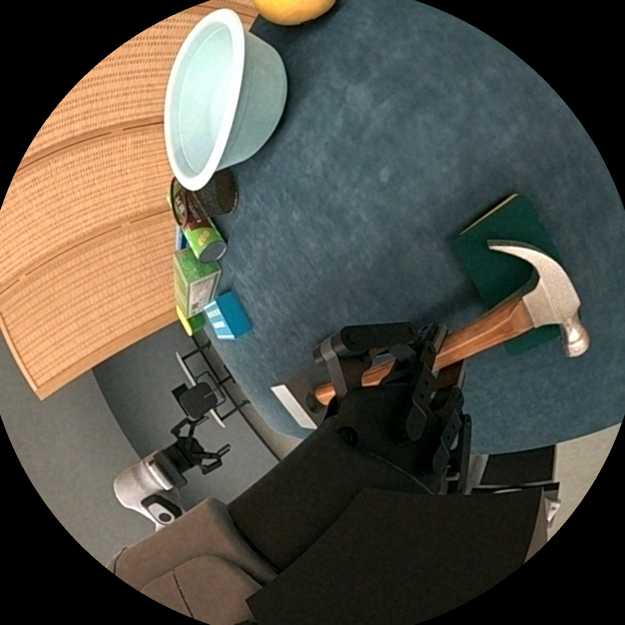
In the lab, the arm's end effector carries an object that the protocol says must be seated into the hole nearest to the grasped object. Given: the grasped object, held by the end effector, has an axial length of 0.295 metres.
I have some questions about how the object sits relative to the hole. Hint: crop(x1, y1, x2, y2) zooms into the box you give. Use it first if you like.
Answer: crop(280, 320, 380, 420)
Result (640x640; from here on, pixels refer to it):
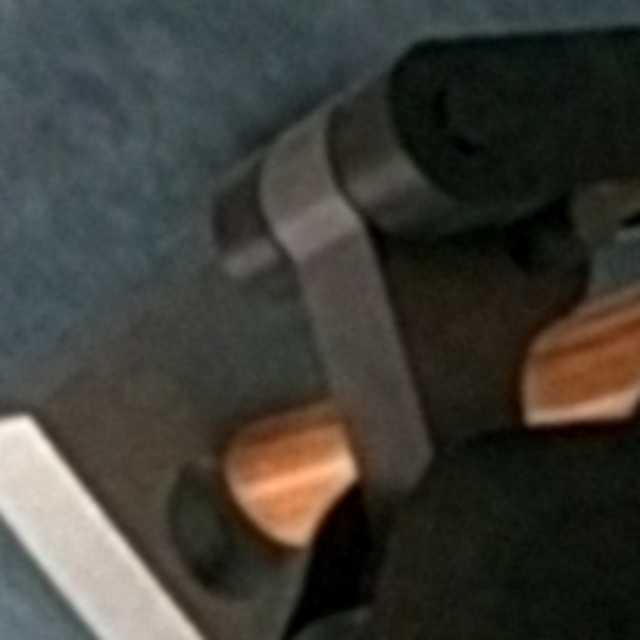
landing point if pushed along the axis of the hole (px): [265, 486]
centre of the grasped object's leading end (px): [273, 485]
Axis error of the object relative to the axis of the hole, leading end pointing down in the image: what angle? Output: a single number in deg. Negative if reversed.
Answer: 5
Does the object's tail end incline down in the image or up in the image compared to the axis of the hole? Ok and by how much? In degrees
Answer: 5 degrees up
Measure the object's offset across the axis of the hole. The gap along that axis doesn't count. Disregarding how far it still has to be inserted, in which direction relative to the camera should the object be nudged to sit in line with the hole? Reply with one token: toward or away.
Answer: toward
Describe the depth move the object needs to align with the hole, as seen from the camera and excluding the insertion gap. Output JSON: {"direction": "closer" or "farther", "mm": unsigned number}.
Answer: {"direction": "closer", "mm": 11}
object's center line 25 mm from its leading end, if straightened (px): [340, 477]
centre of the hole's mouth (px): [224, 530]
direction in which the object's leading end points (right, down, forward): [-0.47, 0.45, 0.76]
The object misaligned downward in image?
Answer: No
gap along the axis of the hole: 4 mm
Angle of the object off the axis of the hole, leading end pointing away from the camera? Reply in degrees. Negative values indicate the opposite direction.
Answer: 1
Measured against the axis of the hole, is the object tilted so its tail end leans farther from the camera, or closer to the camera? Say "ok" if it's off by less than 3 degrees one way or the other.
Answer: ok
